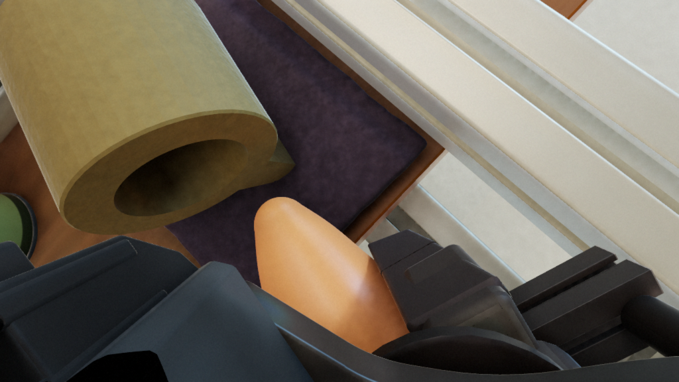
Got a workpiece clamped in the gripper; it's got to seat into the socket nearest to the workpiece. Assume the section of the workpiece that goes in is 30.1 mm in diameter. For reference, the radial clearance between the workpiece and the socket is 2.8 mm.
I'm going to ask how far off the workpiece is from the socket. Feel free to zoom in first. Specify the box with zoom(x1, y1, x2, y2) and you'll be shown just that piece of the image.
zoom(80, 0, 450, 370)
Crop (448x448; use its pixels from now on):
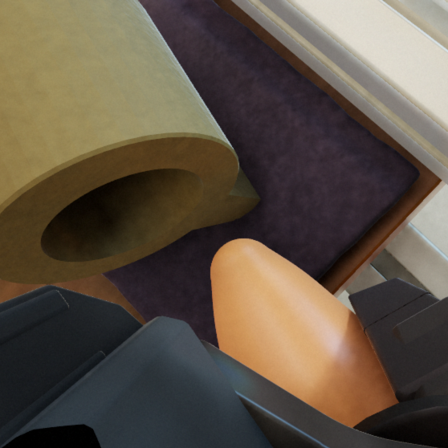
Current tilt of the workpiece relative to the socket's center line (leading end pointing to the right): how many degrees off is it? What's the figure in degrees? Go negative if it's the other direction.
-1.0
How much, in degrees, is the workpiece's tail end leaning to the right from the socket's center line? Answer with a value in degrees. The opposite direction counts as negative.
1.0
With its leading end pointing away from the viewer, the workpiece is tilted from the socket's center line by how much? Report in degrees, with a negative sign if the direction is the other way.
-1.1
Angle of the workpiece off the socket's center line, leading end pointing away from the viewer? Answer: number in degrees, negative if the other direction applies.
-1.1
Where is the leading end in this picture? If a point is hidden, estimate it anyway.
(227, 243)
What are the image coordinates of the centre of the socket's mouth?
(131, 218)
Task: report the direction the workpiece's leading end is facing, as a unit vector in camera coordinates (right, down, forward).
[-0.55, -0.82, 0.17]
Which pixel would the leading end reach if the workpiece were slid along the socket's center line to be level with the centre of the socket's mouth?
(192, 185)
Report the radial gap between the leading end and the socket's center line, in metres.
0.015
